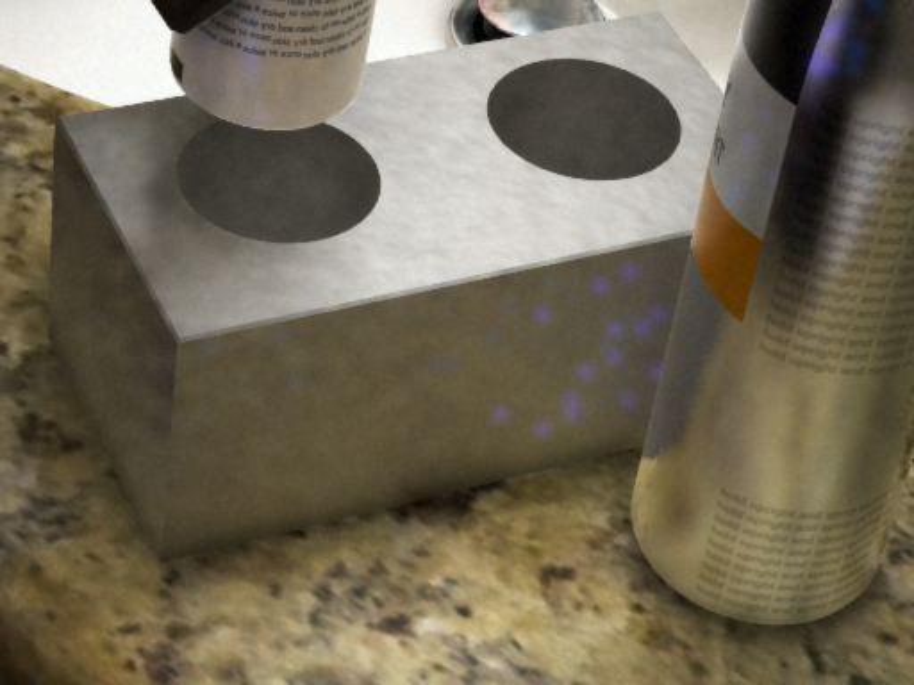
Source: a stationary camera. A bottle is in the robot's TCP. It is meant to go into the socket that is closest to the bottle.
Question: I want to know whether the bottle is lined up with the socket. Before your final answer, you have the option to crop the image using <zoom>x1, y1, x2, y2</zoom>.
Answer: <zoom>30, 0, 500, 470</zoom>
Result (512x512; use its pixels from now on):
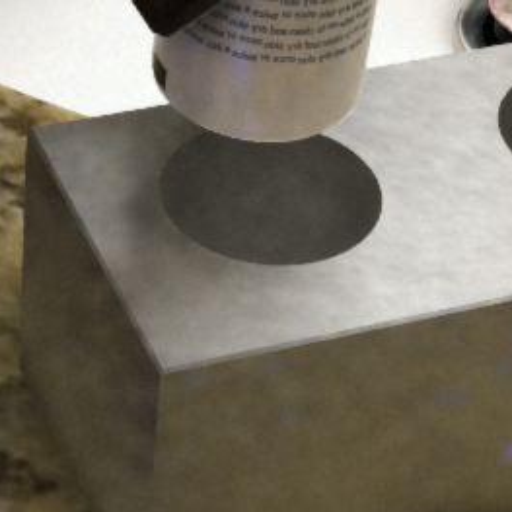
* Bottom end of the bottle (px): (254, 87)
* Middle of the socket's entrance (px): (271, 192)
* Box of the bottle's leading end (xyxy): [155, 30, 353, 147]
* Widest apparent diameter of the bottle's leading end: 200 px
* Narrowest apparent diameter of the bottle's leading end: 115 px
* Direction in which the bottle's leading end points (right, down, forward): [-0.16, 0.75, 0.64]
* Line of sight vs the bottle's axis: 55°
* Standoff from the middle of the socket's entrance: 20.0 mm
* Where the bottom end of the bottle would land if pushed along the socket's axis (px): (246, 175)
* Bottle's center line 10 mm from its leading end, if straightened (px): (259, 42)
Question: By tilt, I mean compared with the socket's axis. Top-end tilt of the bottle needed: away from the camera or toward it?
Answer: The top end needs tilting 2° toward the camera.
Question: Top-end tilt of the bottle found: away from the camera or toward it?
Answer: The top end is tilted 2° away from the camera.
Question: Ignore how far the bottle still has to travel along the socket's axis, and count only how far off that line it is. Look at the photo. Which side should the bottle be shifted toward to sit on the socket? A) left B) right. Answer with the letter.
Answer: B
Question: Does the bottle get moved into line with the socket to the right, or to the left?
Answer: right
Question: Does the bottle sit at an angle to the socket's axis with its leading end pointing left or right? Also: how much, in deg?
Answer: 2° left
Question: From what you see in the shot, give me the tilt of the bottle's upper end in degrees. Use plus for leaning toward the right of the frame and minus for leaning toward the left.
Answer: 2°
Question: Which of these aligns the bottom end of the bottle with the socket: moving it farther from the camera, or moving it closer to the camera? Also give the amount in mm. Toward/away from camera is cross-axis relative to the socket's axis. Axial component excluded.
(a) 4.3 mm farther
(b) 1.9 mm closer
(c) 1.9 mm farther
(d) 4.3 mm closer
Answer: d
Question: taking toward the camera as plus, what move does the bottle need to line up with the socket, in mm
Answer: +4.3 mm
